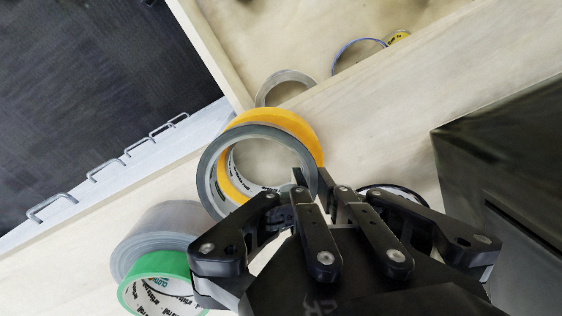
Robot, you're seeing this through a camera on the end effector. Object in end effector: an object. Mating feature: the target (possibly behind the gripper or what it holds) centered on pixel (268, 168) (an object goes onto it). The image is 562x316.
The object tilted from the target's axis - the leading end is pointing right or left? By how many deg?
0 degrees
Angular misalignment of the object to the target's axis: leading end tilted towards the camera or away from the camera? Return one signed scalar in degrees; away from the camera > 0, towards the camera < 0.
10
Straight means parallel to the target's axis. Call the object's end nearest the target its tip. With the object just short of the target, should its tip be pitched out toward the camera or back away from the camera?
Out toward the camera
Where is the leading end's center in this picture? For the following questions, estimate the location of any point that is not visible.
(259, 174)
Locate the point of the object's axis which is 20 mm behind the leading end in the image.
(258, 183)
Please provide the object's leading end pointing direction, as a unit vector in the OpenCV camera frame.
[-0.06, -0.29, 0.95]
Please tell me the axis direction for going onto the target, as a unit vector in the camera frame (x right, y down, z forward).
[-0.03, -0.46, 0.89]
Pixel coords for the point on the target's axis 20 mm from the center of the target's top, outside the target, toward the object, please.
(267, 180)
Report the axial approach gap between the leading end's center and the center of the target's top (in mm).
14.2 mm
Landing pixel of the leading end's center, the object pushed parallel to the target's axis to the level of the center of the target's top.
(260, 166)
